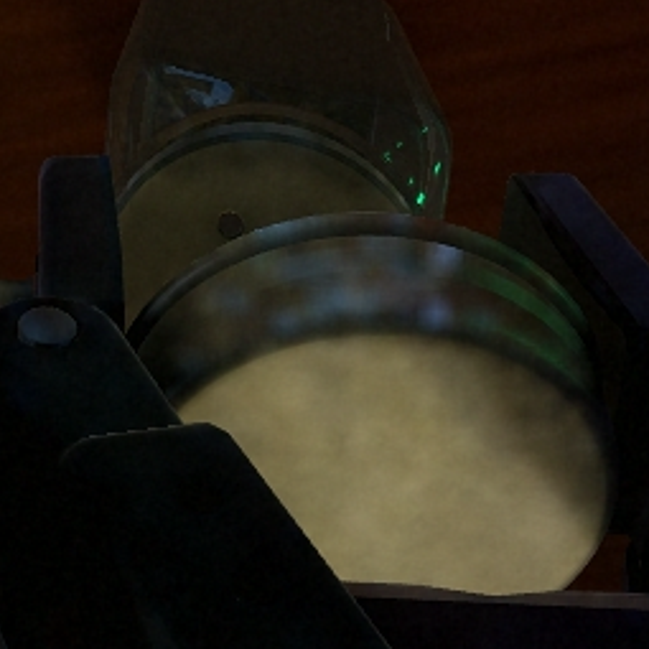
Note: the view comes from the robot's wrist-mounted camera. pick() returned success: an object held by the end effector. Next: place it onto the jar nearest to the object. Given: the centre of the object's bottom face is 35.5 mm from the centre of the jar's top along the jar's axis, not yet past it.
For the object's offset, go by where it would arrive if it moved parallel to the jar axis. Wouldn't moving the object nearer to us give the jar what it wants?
No

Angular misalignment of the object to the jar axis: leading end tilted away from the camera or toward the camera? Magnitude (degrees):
toward, 24°

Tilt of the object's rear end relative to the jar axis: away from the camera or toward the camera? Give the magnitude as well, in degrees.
away, 24°

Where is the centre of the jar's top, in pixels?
(263, 312)

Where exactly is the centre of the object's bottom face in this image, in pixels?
(352, 404)

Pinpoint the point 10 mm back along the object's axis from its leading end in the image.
(370, 488)

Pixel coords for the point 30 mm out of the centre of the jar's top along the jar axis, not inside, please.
(275, 418)

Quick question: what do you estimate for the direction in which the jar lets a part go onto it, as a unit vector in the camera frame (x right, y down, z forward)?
[0.13, -0.23, 0.96]

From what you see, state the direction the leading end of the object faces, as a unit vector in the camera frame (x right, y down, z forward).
[0.02, -0.60, 0.80]

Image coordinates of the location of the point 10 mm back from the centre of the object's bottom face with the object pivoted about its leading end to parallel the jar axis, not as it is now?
(363, 451)

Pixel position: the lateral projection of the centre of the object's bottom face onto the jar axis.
(277, 442)

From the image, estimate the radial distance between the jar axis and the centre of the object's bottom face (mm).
8 mm
